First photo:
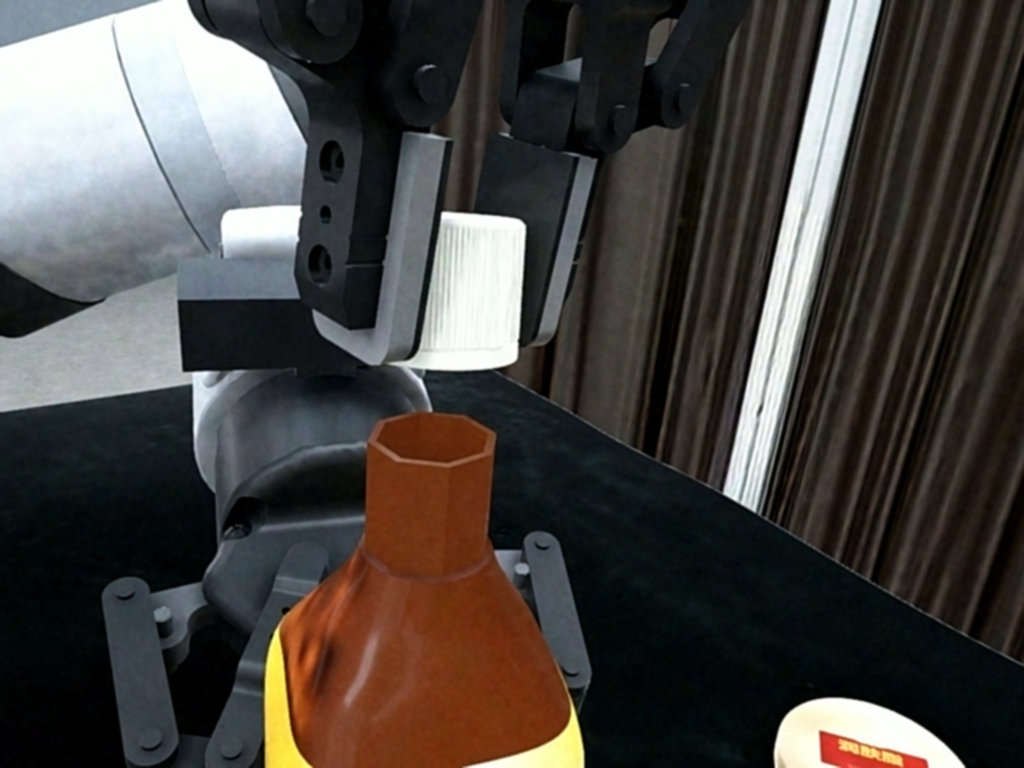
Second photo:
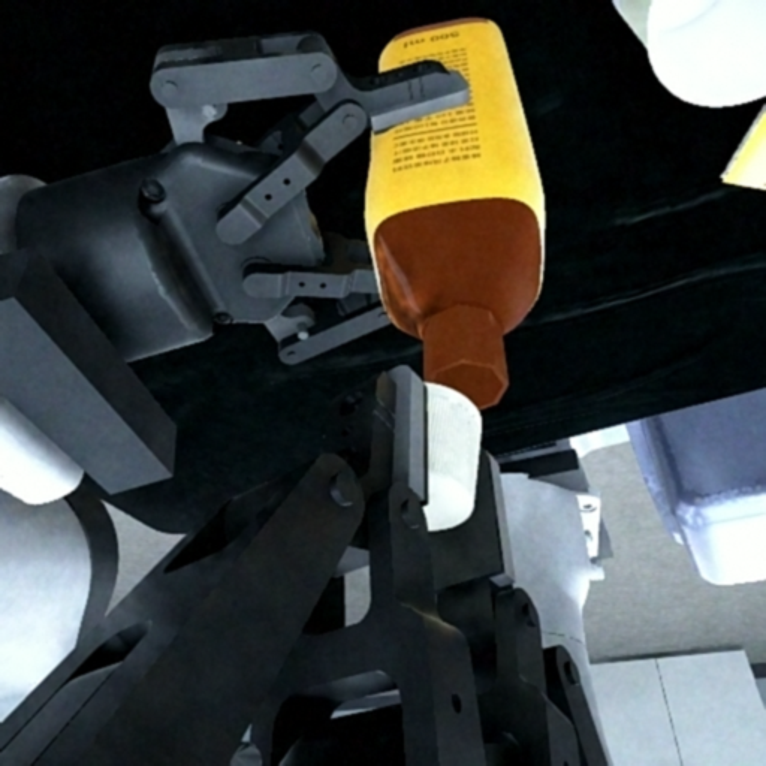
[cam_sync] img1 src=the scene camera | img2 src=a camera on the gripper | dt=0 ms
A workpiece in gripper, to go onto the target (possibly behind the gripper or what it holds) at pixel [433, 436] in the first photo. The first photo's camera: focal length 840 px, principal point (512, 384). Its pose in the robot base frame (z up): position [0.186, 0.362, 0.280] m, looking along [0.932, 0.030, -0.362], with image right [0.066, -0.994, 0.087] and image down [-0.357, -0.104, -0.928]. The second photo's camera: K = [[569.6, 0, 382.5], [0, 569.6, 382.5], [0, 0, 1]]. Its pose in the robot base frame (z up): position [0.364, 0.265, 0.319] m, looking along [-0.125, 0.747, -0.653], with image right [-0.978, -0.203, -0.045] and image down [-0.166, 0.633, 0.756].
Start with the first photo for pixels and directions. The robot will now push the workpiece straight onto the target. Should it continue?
No. Tilt the workpiece's back end 8.2° closer to the camera, pivoting on its leading end. Shift the workpiece 11 mm closer to the camera. Then guide it straight on.
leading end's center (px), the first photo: (439, 353)
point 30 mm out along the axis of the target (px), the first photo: (443, 272)
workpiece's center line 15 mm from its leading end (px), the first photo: (442, 272)
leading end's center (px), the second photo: (426, 418)
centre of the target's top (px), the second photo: (465, 388)
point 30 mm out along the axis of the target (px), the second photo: (471, 482)
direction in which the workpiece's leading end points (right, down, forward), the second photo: [0.19, -0.74, 0.64]
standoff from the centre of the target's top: 12 mm
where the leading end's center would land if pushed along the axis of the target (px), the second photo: (425, 384)
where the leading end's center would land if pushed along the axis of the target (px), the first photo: (435, 411)
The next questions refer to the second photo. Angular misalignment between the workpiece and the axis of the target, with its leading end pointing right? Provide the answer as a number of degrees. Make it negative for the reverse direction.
8.2
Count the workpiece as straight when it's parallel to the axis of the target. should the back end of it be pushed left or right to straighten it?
right
